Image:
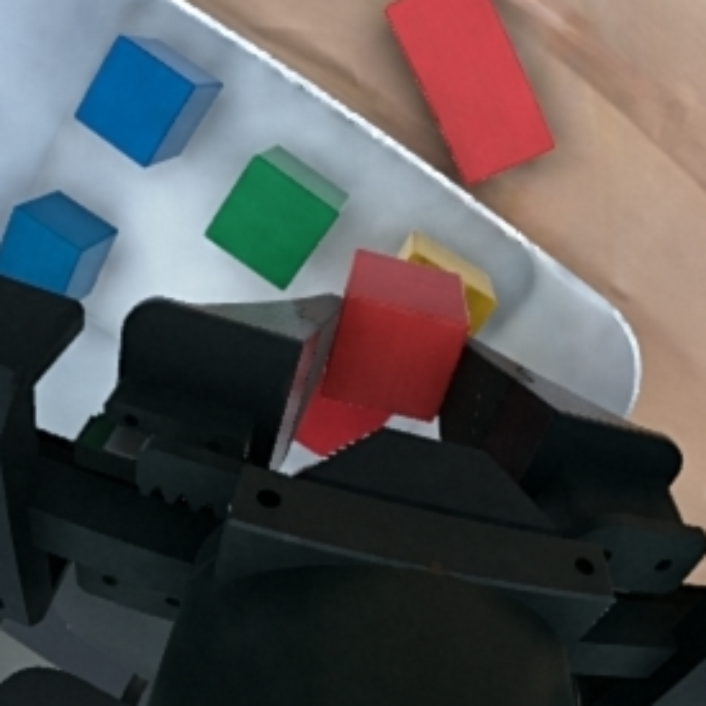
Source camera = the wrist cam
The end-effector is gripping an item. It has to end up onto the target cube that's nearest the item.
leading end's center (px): (395, 307)
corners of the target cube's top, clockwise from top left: (413, 250), (499, 303), (443, 381), (359, 332)
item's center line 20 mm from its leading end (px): (393, 343)
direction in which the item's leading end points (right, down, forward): [0.06, -0.44, 0.90]
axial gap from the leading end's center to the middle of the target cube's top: 9.0 mm
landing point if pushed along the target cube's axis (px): (396, 296)
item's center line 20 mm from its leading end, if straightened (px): (392, 334)
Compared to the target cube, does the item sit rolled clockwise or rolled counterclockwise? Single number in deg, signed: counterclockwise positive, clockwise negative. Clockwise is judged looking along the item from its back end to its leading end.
+16
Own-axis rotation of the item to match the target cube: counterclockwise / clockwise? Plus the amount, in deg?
16 deg clockwise
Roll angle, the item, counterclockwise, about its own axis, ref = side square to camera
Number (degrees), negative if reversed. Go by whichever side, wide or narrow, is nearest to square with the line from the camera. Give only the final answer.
-13
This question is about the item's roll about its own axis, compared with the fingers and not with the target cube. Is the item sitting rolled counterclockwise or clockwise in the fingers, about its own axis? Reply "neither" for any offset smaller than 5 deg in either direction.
neither
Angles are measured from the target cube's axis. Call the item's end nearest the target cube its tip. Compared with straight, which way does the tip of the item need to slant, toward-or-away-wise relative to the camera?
Away from the camera
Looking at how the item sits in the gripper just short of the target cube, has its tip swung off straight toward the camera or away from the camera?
Its tip has swung 7° toward the camera.
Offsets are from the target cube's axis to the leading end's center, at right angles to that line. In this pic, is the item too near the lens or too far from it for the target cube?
Too near
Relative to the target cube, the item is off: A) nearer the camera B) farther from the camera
A
